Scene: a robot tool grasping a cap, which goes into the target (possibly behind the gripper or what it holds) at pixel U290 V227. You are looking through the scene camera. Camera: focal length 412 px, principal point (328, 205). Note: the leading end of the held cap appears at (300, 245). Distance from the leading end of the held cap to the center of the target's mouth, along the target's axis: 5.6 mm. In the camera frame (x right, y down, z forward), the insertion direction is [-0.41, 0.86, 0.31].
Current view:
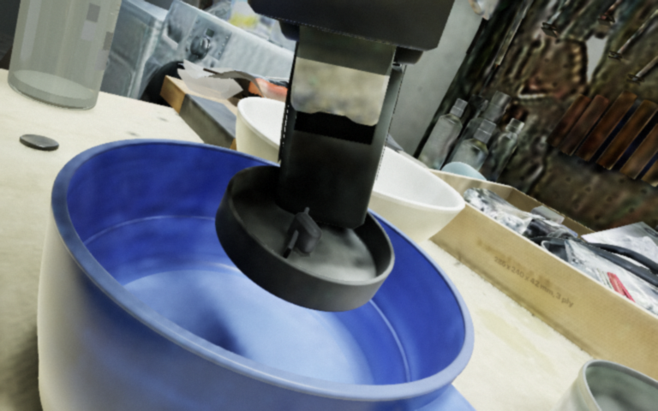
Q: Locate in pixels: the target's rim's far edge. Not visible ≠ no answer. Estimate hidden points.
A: (314, 180)

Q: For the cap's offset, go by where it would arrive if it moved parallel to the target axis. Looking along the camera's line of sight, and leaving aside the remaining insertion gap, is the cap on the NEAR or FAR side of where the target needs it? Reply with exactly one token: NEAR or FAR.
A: NEAR

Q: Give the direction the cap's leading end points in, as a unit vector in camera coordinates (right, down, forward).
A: [-0.44, 0.78, 0.44]

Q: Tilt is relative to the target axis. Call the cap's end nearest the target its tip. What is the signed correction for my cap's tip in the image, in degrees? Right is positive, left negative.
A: 3°

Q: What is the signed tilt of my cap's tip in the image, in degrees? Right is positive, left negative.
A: -3°

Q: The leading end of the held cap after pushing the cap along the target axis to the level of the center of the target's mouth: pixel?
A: (290, 265)

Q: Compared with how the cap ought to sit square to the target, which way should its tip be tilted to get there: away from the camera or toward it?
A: Toward it

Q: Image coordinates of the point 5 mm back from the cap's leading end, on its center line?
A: (309, 227)

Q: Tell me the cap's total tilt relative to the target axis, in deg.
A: 9
